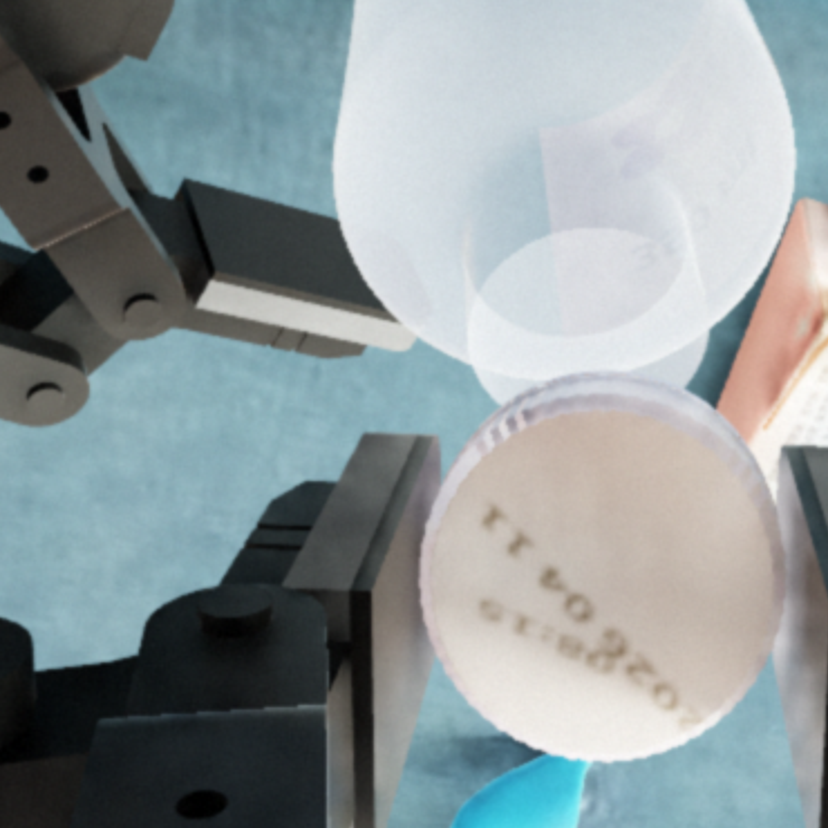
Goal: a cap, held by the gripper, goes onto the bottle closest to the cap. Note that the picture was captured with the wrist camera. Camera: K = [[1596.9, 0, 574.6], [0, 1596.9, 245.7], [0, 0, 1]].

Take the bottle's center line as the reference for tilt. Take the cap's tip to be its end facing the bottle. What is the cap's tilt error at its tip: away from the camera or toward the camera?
The tip is off by 31° away from the camera.
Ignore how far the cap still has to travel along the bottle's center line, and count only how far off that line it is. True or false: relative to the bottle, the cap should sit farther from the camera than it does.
False
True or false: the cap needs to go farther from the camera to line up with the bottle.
False
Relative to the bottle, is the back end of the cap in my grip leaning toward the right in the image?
No
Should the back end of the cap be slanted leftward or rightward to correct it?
It should be slanted rightward.
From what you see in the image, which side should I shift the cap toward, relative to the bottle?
The right
